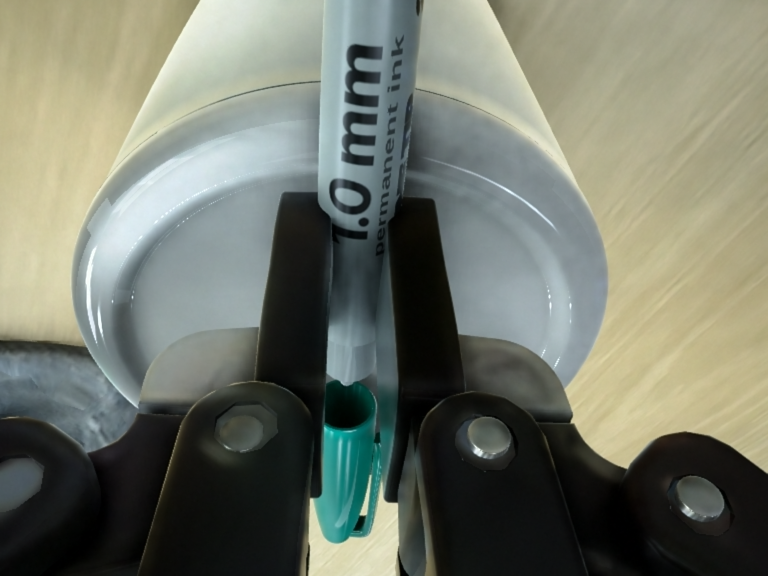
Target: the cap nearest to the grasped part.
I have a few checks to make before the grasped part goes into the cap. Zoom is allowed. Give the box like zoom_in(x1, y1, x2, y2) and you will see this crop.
zoom_in(210, 190, 450, 430)
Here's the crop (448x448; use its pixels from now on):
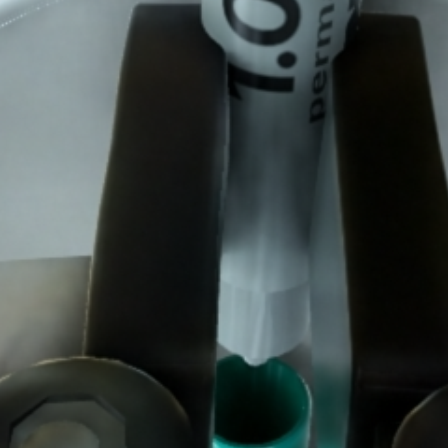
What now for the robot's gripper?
Swing the grasped part's back end 2 deg away from the camera, pivoting on its leading end. Then slide it straight in.
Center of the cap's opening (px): (250, 399)
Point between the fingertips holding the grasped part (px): (272, 108)
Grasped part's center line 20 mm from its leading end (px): (265, 220)
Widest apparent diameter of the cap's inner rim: 107 px
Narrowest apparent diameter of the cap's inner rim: 87 px
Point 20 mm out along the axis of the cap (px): (257, 266)
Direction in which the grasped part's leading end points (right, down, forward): [-0.08, 0.69, 0.72]
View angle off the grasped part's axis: 36 deg
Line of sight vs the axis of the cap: 36 deg
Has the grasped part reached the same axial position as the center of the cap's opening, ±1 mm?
No
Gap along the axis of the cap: 7 mm
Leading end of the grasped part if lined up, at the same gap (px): (252, 356)
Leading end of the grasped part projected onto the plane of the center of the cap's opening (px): (253, 402)
